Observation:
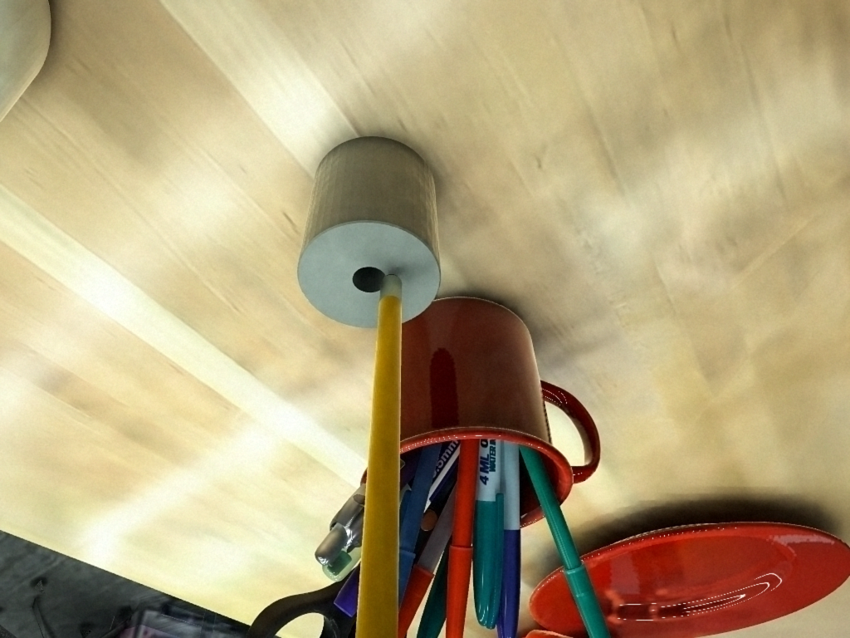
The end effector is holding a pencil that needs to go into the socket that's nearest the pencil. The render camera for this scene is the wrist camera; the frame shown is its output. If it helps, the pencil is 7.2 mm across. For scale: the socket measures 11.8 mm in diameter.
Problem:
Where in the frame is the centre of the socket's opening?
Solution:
(369, 279)
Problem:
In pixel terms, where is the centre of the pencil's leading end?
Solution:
(391, 281)
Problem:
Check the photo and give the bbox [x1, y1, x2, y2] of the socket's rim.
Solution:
[352, 266, 386, 292]
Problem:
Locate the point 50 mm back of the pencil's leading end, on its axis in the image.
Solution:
(387, 375)
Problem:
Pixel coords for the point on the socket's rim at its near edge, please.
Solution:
(369, 266)
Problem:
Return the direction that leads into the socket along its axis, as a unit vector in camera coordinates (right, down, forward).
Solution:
[-0.03, -0.71, 0.70]
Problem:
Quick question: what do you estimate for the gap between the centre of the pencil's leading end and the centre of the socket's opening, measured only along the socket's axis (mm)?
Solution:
3.3 mm
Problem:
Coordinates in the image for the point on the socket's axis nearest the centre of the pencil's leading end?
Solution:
(369, 286)
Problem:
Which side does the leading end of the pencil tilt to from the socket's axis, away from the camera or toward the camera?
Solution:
away
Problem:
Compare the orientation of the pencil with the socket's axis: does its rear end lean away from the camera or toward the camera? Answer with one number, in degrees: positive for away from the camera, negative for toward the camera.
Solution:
-11
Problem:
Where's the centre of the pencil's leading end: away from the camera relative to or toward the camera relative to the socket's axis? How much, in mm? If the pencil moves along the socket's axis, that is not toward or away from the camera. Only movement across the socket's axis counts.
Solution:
toward, 2.9 mm
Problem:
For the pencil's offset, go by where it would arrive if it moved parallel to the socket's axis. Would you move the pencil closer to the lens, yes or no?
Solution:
No
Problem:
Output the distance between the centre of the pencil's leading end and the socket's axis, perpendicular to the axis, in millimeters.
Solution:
8.0 mm
